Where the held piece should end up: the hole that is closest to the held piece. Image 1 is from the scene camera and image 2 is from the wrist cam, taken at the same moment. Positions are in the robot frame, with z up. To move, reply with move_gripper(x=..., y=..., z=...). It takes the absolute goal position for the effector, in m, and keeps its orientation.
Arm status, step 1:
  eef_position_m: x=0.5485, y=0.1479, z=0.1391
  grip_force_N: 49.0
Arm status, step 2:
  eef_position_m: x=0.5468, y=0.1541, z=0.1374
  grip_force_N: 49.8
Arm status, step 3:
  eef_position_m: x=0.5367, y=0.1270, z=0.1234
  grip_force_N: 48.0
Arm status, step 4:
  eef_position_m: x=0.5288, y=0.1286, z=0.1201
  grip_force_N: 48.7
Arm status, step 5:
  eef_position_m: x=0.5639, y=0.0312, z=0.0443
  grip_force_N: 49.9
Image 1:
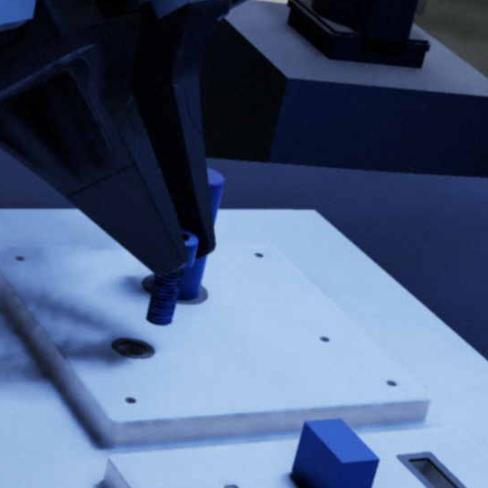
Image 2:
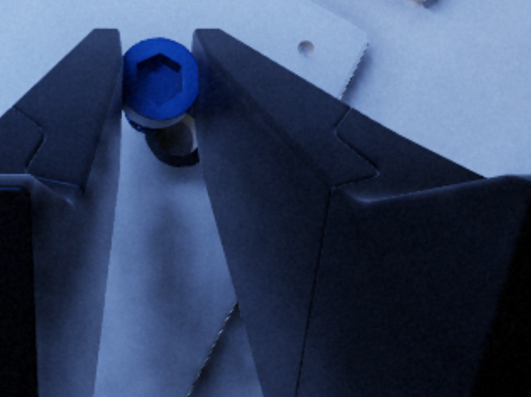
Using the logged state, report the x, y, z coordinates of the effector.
x=0.5639, y=0.0312, z=0.0443
